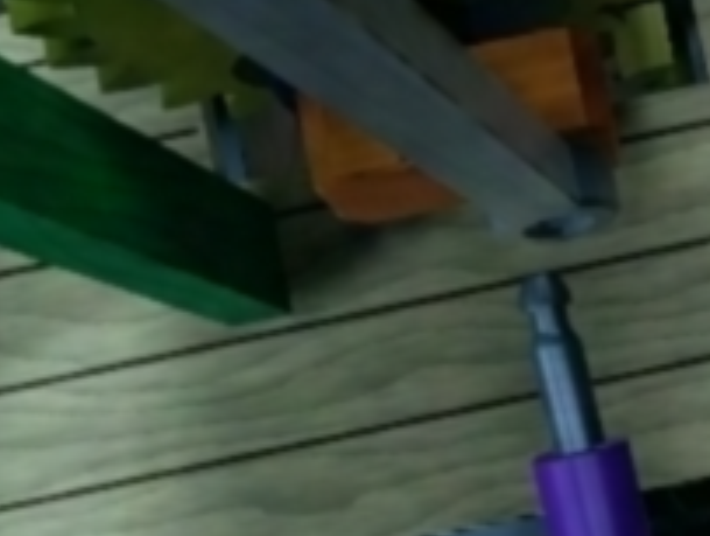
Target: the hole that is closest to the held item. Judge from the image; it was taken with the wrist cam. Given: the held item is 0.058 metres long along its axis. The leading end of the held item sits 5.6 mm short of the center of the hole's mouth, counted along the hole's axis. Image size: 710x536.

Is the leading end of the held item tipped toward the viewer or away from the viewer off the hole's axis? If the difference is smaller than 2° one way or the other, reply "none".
Toward
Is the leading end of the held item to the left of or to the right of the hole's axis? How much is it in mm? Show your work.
Leading end at (538, 275), hole at (557, 226)
Gap along the axis ≈ 5.6 mm
Pushed straight in, it lands at (528, 225)
Its miss has a component of 28.7 px to the left
Scale that way ≈ 8.95 px/mm
Offset = 28.7 / 8.95 = 3.2 mm
So: Left, 3.2 mm
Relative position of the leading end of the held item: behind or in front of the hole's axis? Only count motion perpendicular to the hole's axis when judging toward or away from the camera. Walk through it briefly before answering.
Leading end at (538, 275), hole at (557, 226)
Gap along the axis ≈ 5.6 mm
Pushed straight in, it lands at (528, 225)
Its miss has a component of 6.5 px toward the viewer
Scale that way ≈ 2.29 px/mm
Offset = 6.5 / 2.29 = 2.8 mm
So: In front
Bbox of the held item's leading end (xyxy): [515, 270, 561, 280]
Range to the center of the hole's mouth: 16.9 cm
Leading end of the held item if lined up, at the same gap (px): (568, 275)
